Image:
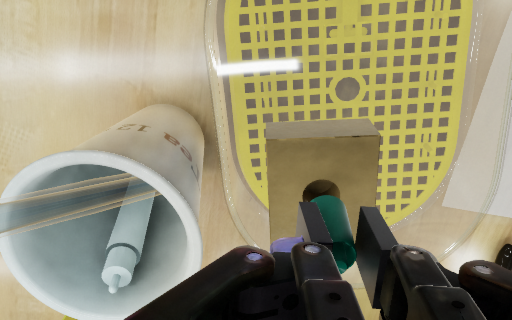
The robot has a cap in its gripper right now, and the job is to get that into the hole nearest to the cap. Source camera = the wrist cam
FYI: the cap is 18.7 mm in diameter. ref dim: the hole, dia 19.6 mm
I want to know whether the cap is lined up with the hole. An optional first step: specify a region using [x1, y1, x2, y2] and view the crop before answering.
[240, 140, 420, 320]
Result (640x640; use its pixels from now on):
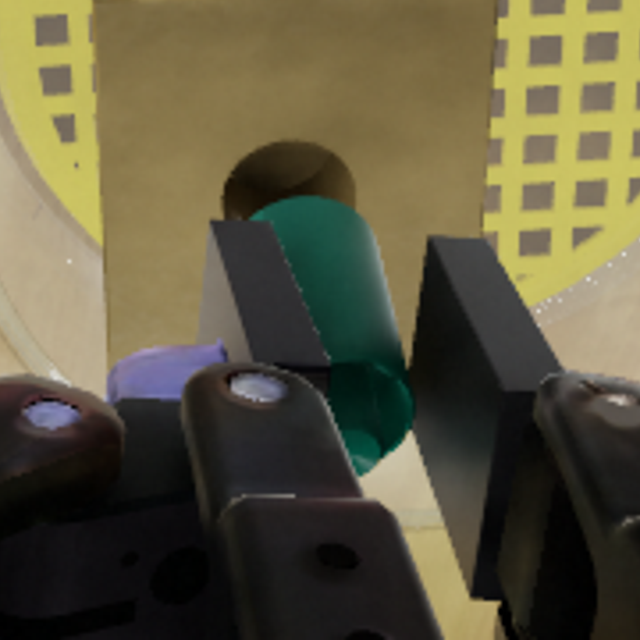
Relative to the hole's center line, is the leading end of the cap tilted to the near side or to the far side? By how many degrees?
4° to the near side
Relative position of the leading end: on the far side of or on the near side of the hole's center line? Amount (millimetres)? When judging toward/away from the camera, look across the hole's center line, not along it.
7 mm to the near side
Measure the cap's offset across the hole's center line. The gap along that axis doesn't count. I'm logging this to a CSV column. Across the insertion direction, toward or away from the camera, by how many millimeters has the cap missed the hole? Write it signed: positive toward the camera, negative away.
7
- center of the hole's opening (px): (289, 200)
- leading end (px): (303, 258)
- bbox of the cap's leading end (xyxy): [229, 195, 377, 318]
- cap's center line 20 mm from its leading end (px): (326, 357)
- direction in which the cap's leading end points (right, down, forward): [0.02, -0.46, 0.89]
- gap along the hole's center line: 28 mm
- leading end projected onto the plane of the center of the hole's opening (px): (277, 158)
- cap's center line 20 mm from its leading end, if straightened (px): (326, 348)
